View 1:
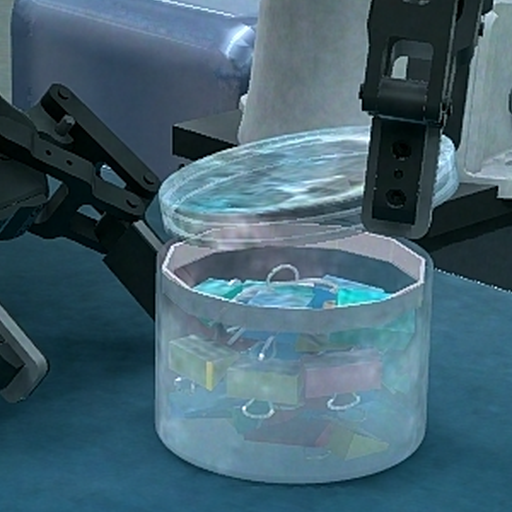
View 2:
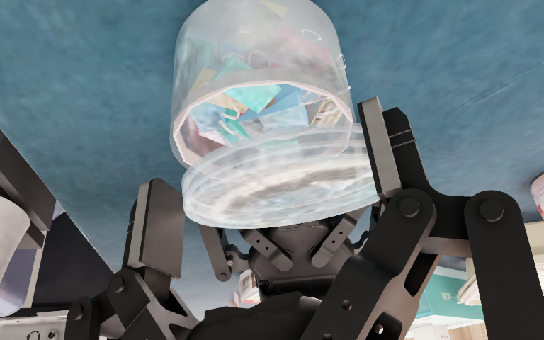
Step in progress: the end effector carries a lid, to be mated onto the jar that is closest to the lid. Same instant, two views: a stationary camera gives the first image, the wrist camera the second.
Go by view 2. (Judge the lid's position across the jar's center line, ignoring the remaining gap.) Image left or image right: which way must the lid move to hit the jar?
Image left
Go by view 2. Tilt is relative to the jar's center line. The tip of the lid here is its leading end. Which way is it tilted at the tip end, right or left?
left
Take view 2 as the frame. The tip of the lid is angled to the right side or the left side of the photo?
It is angled to the left side.
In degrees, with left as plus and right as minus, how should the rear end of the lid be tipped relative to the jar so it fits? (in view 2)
+4°
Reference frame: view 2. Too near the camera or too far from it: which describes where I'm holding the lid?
Too near the camera.
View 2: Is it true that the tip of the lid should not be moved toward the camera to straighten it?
Yes
